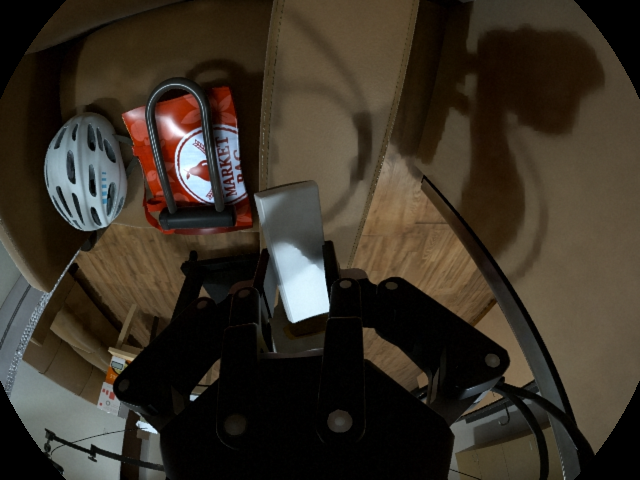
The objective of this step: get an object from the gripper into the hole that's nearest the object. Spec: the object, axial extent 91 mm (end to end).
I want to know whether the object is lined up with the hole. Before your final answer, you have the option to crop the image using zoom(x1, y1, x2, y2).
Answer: zoom(210, 140, 440, 370)
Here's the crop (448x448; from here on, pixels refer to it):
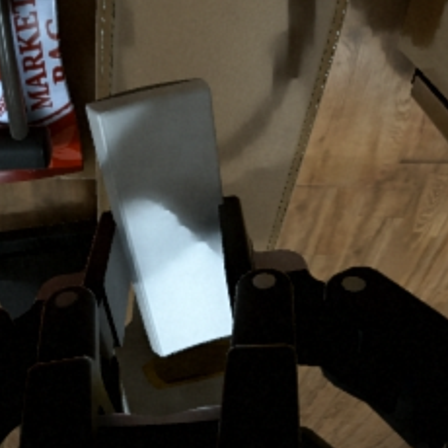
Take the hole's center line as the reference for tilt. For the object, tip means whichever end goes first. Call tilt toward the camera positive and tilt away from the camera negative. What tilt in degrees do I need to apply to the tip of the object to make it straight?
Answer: -6°
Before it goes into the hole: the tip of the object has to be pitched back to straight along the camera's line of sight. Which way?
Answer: Away from the lens
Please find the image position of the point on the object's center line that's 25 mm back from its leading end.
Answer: (185, 289)
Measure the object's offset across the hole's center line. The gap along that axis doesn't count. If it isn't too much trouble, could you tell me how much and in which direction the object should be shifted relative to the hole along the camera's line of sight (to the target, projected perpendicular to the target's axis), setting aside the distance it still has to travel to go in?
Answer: 1.5 mm away from the camera
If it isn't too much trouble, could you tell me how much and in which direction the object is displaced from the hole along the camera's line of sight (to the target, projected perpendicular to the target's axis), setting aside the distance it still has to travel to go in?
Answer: 1.5 mm toward the camera
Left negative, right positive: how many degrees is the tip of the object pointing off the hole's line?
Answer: 15°
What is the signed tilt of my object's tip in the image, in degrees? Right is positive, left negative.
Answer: 15°
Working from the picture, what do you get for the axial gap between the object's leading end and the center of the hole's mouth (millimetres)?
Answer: 17.1
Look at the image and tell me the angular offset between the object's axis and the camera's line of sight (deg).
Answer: 41
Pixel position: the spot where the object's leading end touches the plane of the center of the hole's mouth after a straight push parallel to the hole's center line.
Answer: (191, 362)
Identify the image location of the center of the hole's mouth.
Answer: (199, 361)
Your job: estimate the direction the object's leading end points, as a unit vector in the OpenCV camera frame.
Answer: [0.11, 0.85, 0.52]
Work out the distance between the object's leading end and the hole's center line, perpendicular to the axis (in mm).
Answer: 3.3
